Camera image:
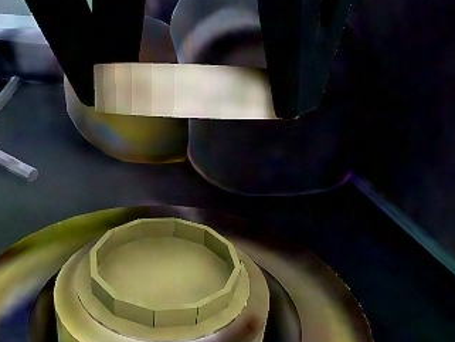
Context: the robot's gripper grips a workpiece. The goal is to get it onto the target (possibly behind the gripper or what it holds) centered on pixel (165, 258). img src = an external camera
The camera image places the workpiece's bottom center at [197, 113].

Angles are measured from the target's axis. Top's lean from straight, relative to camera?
21° away from the camera.
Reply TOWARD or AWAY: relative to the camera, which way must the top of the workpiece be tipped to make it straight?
TOWARD
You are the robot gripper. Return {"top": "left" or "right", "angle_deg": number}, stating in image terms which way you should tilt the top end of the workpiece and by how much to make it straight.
{"top": "right", "angle_deg": 3}
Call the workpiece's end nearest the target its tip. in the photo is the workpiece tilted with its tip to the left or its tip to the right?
right
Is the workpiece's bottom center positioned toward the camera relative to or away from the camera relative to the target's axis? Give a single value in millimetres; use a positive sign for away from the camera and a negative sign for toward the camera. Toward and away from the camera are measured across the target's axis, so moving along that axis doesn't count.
5.2
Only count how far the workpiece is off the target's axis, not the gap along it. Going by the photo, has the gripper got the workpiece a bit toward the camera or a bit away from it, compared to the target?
A bit away from the camera, 5.2 mm.
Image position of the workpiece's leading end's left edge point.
[96, 110]
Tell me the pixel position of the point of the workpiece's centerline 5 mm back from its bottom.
[198, 87]
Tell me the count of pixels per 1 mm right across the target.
4.4
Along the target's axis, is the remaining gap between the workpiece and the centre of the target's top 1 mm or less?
no
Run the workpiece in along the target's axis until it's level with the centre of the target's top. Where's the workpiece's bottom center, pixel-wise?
[187, 246]
